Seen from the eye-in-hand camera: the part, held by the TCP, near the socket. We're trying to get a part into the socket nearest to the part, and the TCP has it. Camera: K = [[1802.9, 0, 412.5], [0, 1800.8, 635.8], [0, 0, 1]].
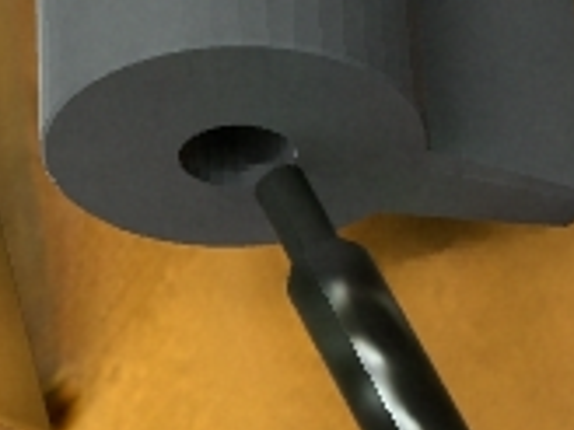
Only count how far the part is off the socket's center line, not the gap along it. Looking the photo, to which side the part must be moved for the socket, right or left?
Left
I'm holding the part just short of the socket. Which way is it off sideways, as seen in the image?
Right.
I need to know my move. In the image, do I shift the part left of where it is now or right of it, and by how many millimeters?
Left of it, 4.4 mm
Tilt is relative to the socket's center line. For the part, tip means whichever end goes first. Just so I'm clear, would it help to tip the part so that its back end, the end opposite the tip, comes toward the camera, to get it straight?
No
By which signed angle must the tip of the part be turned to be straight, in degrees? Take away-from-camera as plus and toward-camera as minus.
-7.5°
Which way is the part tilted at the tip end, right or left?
Left
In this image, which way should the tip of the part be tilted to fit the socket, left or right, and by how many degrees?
Right, 21.2 degrees
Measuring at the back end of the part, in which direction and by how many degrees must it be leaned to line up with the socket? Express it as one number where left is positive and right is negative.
+21.2°
